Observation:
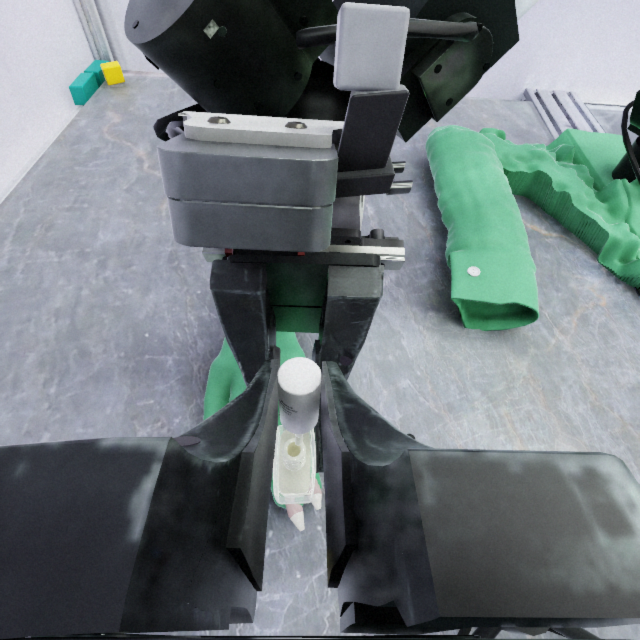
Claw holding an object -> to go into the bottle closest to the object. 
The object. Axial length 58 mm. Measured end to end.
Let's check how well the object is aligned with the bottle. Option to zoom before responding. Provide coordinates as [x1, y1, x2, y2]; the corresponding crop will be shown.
[240, 390, 340, 490]
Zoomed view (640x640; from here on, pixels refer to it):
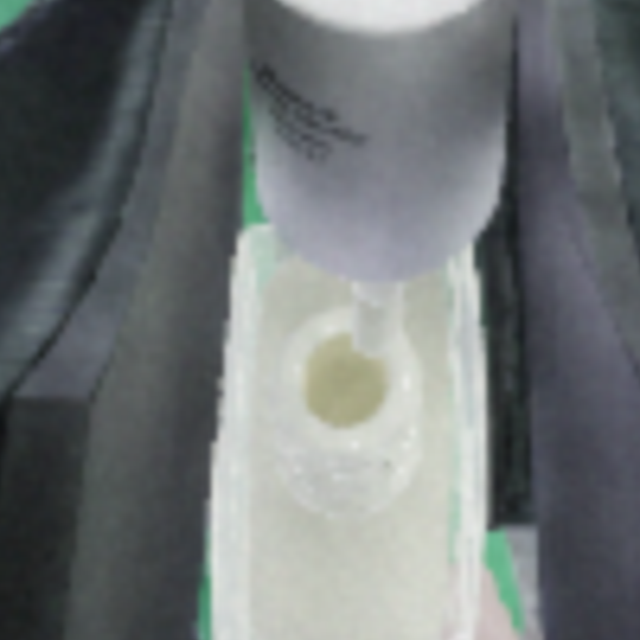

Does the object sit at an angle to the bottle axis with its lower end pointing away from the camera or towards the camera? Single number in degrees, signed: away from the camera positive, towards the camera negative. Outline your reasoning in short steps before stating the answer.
Lower end at [377, 341]
30 mm back along its center line: [379, 145]
If it were straight, that would be at [380, 178]
The difference has a component of 33.9 px away from the camera
At about 15.38 px/mm, that's 33.9 / 15.38 = 2.2 mm
Its tail end leans asin(2.2 / 30) = 4° that way, so its lower end points towards the camera
Final answer: -4

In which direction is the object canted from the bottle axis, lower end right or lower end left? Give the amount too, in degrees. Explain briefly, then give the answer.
Lower end at [377, 341]
30 mm back along its center line: [379, 145]
If it were straight, that would be at [380, 178]
The difference has a component of 1.2 px left
At about 16.18 px/mm, that's 1.2 / 16.18 = 0.1 mm
Its tail end leans asin(0.1 / 30) = 0° that way
Final answer: 0 deg

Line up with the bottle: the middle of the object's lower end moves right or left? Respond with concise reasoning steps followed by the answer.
Lower end at [377, 341], bottle at [345, 377]
Gap along the axis ≈ 7.9 mm
Pushed straight in, it lands at [377, 376]
Its miss has a component of 31.7 px right
Scale that way ≈ 13.56 px/mm
Offset = 31.7 / 13.56 = 2.3 mm
Final answer: left

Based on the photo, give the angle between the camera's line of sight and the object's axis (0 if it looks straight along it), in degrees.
23

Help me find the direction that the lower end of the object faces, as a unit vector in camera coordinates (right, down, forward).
[-0.04, 0.65, 0.76]

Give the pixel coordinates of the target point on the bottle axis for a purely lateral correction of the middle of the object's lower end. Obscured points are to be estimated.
[344, 342]
